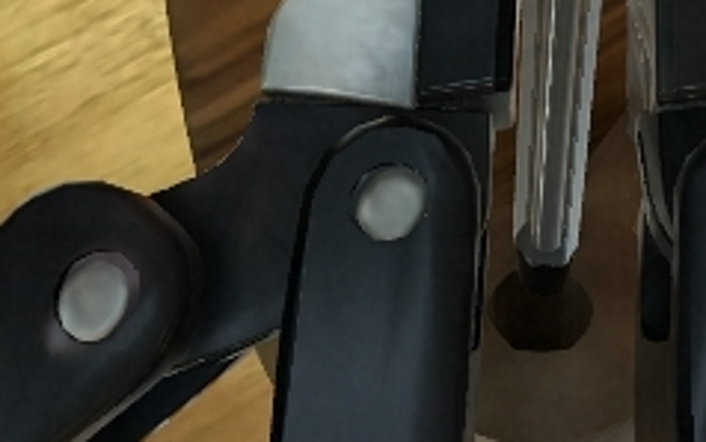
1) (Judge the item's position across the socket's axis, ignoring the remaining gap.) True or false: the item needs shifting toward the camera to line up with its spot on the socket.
True

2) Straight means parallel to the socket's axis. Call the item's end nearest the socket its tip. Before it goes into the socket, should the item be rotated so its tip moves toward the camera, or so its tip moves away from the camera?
It should be rotated so its tip moves toward the camera.

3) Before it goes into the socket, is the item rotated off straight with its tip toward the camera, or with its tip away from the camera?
It's rotated with its tip away from the camera.

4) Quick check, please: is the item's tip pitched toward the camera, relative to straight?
No
